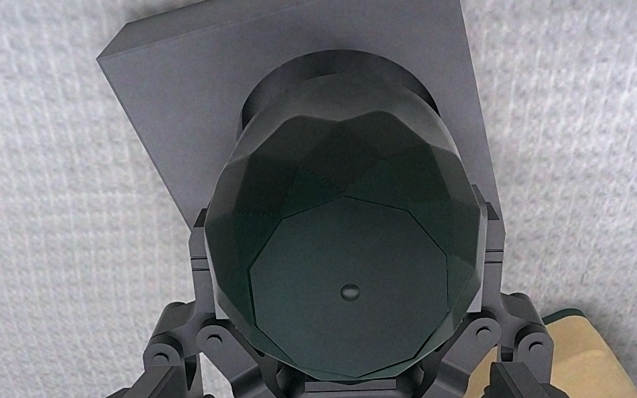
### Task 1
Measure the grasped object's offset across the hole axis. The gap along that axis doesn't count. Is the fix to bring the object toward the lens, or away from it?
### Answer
Away from the lens, 3.2 mm.

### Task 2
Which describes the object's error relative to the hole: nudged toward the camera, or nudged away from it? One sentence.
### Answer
It's nudged toward the camera.

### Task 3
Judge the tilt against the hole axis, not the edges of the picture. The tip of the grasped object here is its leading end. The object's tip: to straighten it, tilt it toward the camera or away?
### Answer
Toward, by 14.4°.

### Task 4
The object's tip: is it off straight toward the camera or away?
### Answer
Away, by 14.4°.

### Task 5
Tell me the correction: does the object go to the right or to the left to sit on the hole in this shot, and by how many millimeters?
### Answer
To the left, 2.1 millimeters
